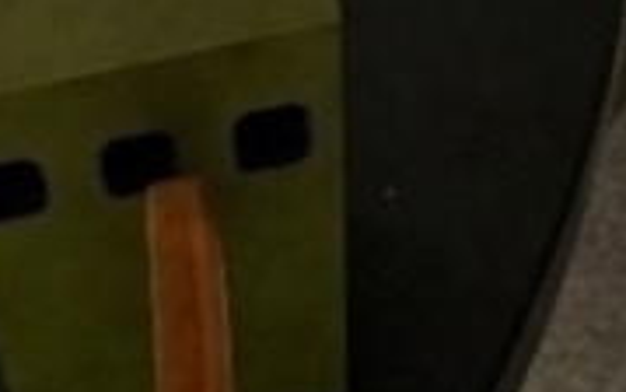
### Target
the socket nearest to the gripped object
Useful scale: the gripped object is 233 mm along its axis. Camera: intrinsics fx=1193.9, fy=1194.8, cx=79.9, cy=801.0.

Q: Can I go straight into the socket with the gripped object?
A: Not yet. Shift the gripped object 5.6 mm to the left and 0.8 mm away from the viewer. Then slide it straight in.

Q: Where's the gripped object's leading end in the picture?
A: [179, 195]

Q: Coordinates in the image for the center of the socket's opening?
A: [138, 165]

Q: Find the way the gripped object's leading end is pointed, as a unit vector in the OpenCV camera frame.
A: [0.00, -0.89, 0.46]

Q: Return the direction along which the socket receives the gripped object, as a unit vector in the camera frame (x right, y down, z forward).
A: [-0.01, -0.88, 0.47]

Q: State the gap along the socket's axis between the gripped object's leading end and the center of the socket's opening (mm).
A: 8.9 mm

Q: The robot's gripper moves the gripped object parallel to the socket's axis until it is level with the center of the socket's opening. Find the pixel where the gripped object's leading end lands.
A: [176, 155]

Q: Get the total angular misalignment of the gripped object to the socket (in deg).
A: 1 deg
